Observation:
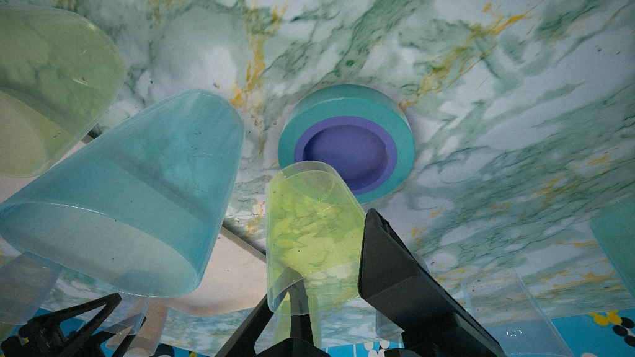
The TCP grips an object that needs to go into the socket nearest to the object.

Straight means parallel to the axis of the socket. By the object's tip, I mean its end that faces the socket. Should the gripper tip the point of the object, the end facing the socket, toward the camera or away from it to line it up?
Away from it
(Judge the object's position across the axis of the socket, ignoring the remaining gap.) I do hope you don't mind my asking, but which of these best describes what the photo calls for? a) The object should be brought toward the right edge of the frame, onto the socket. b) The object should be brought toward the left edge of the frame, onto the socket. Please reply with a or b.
a
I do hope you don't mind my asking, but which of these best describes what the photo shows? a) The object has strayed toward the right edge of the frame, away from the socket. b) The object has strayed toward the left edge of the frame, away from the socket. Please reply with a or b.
b
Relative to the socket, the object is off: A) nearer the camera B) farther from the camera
B
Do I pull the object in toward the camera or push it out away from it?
Pull it in toward the camera, 20 mm.
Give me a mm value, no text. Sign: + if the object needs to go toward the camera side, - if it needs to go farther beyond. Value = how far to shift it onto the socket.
20
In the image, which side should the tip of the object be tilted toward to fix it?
Right
